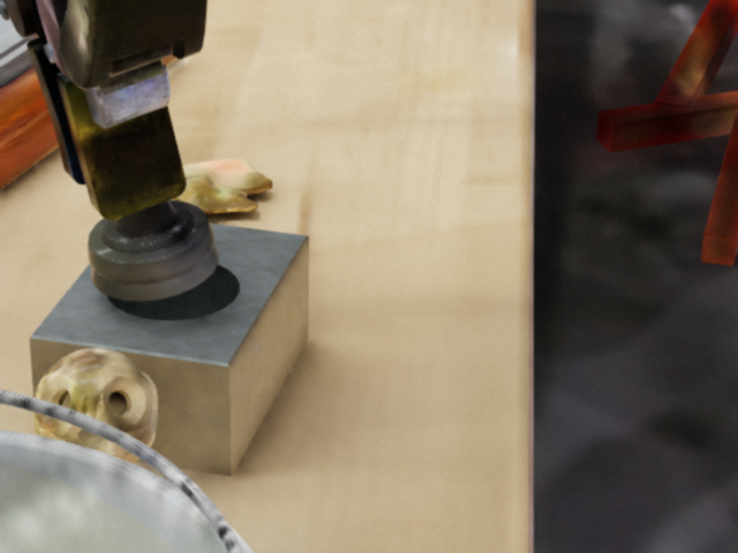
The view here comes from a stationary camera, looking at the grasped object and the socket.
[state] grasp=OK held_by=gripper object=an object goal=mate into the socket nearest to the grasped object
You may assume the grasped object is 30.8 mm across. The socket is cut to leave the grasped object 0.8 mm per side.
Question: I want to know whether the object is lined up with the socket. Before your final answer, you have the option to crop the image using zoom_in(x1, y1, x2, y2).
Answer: zoom_in(10, 150, 300, 440)
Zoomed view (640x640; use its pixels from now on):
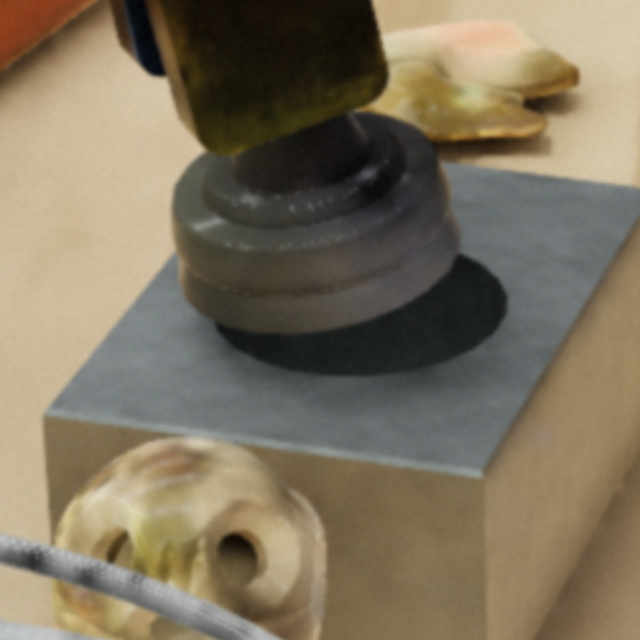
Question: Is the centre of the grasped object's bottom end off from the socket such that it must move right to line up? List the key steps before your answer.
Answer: Leading end at [320, 255], socket at [359, 304]
Gap along the axis ≈ 7.4 mm
Pushed straight in, it lands at [323, 315]
Its miss has a component of 37.2 px left
Scale that way ≈ 9.14 px/mm
Offset = 37.2 / 9.14 = 4.1 mm
Answer: Yes
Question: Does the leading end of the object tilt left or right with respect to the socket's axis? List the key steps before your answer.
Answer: Leading end at [320, 255]
10 mm back along its center line: [305, 178]
If it were straight, that would be at [318, 174]
The difference has a component of 13.2 px left
At about 9.33 px/mm, that's 13.2 / 9.33 = 1.4 mm
Its rear end leans asin(1.4 / 10) = 8° that way, so its leading end points right
Answer: Right
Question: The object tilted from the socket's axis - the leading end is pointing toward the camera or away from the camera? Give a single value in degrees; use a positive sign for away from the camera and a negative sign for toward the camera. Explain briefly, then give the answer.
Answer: Leading end at [320, 255]
10 mm back along its center line: [305, 178]
If it were straight, that would be at [318, 174]
The difference has a component of 2.5 px toward the camera
At about 4.13 px/mm, that's 2.5 / 4.13 = 0.6 mm
Its rear end leans asin(0.6 / 10) = 3° that way, so its leading end points away from the camera
Answer: 3
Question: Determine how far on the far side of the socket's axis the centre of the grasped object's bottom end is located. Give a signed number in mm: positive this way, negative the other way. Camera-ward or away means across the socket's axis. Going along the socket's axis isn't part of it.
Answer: -2.3
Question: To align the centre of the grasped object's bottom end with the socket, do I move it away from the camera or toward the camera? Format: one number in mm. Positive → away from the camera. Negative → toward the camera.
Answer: 2.3
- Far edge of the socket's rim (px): [357, 236]
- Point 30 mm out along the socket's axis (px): [352, 59]
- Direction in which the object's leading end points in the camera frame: [0.11, 0.84, 0.53]
